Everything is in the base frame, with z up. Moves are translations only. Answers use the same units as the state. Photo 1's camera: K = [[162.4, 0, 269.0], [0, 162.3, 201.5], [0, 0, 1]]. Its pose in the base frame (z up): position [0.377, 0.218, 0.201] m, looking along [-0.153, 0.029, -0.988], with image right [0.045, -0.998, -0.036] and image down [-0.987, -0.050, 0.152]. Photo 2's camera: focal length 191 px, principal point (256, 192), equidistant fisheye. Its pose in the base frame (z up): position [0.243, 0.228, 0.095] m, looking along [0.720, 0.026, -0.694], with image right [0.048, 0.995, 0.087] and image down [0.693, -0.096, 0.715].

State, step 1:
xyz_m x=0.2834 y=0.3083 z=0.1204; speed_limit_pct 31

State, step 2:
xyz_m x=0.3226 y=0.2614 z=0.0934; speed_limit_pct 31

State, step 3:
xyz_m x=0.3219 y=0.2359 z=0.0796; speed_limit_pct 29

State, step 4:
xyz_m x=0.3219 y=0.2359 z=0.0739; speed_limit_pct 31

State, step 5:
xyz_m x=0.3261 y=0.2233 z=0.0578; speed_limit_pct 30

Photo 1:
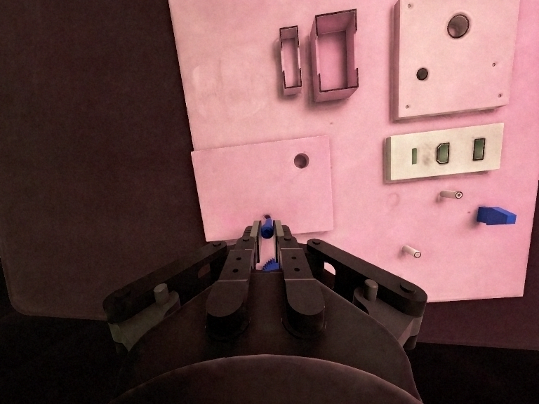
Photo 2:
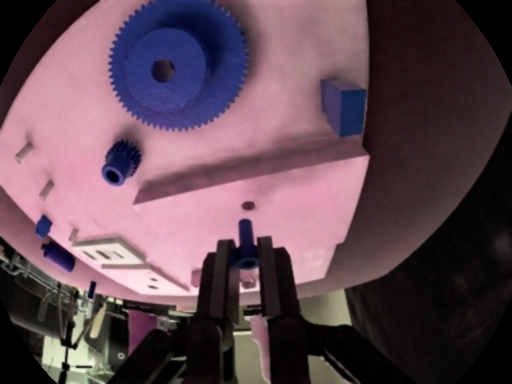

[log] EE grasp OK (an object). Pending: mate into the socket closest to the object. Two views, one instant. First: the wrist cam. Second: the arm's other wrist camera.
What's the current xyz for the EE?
x=0.3261 y=0.2233 z=0.0578
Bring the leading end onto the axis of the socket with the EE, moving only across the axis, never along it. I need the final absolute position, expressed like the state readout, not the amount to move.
x=0.3265 y=0.2260 z=0.0578
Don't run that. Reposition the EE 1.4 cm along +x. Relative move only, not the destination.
x=0.0140 y=0.0000 z=0.0000
